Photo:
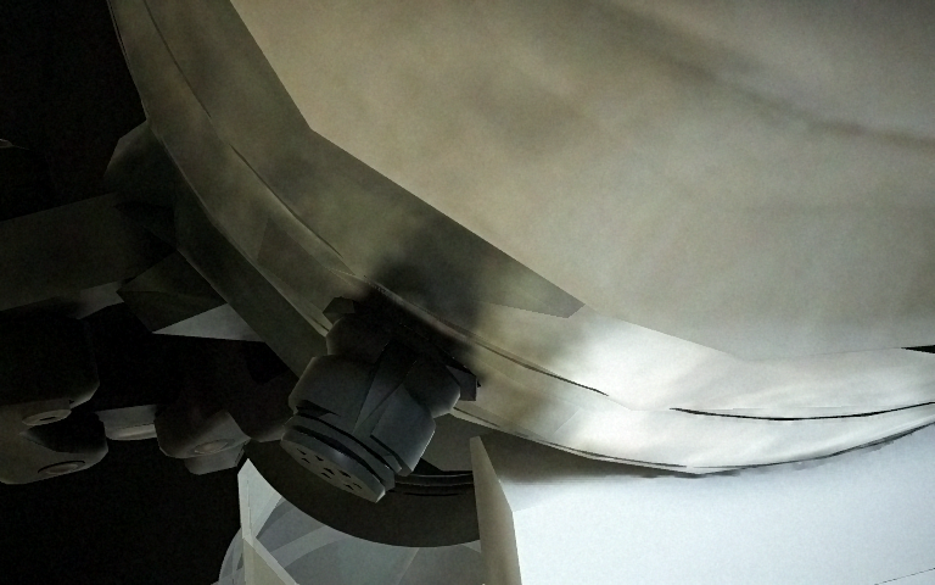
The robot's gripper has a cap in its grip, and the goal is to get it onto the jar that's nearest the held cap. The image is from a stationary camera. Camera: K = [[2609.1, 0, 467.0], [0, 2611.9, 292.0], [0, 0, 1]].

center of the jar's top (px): (395, 493)
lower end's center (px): (413, 372)
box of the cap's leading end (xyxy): [219, 207, 605, 550]
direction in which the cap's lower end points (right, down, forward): [-0.11, 0.50, 0.86]
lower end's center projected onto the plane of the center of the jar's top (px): (412, 528)
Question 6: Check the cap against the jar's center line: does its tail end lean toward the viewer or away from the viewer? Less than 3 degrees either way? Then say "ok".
toward
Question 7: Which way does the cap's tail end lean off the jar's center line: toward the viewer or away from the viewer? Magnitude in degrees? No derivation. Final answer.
toward, 16 degrees
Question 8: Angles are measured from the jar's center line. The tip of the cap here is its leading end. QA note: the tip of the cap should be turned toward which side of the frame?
Right
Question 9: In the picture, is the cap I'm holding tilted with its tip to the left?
Yes
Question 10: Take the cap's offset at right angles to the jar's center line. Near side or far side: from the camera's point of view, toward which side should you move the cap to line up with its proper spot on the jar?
Far side
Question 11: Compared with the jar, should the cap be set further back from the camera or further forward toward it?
Further back
